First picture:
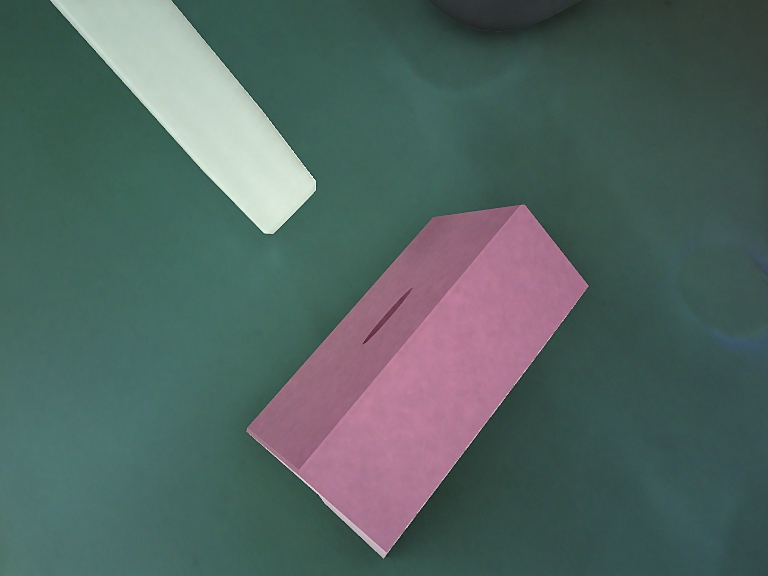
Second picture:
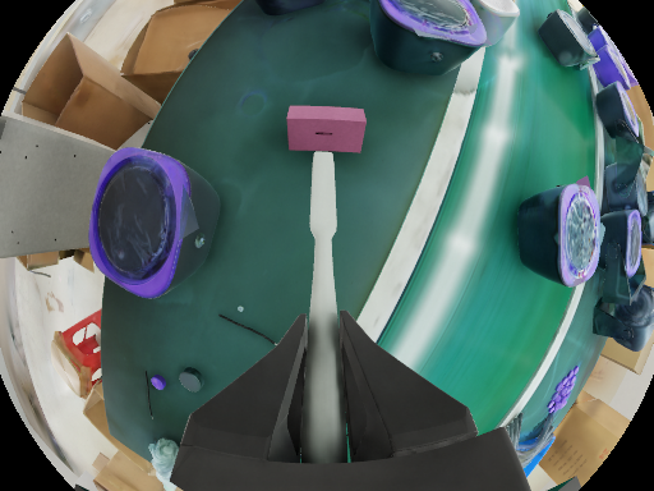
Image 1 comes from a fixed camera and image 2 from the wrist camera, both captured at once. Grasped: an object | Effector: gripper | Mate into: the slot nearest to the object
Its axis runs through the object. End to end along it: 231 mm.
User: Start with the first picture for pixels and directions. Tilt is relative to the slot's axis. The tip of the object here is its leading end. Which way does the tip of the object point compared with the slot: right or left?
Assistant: Left
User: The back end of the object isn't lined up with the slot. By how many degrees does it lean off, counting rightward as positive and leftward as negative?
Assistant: +2°
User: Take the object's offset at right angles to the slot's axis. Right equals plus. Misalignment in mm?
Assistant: 1 mm
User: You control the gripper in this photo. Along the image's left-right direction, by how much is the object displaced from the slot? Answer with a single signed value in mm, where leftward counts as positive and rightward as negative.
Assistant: -1 mm
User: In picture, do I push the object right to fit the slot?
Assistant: No
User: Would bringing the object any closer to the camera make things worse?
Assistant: Yes
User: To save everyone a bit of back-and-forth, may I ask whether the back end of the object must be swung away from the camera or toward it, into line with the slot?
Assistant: Away
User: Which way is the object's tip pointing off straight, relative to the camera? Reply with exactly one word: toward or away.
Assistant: away
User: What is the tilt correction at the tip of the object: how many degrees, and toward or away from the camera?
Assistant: 8° toward the camera
